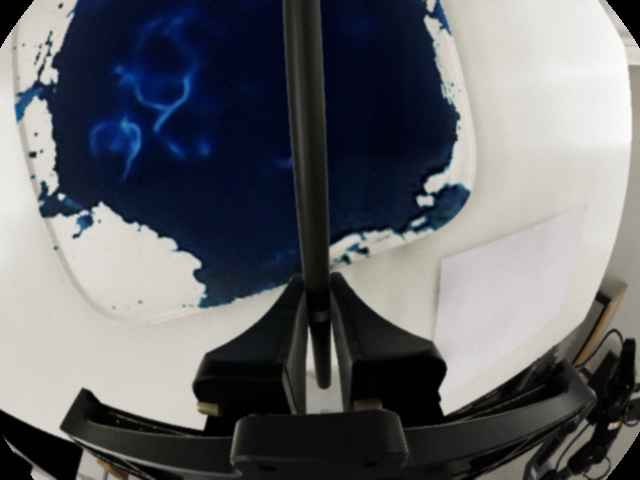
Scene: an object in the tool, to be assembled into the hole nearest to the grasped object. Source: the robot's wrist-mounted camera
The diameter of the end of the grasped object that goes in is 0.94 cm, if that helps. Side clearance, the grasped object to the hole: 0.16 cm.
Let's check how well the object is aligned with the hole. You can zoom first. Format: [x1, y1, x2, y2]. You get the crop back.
[290, 330, 410, 450]
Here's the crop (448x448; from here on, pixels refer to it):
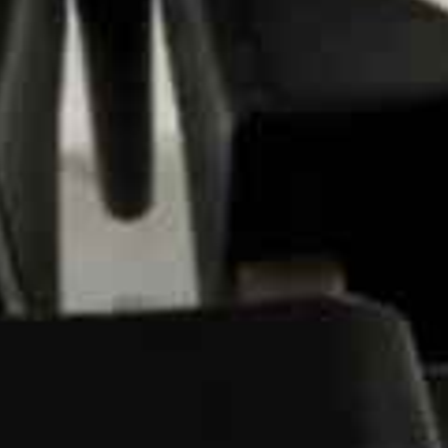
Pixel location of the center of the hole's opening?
[136, 323]
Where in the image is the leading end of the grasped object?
[128, 212]
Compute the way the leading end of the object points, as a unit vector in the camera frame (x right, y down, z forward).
[0.05, 0.92, 0.39]
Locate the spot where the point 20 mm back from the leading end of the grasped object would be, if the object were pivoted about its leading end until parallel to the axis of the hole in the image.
[124, 131]
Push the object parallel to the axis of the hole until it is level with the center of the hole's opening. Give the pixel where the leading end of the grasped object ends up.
[132, 311]
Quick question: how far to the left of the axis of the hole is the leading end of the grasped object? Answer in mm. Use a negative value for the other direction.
0.5
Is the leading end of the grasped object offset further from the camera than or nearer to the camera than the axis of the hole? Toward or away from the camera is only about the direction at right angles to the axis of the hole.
Further
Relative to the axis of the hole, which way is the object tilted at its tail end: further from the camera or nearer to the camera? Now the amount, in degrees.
1 deg nearer
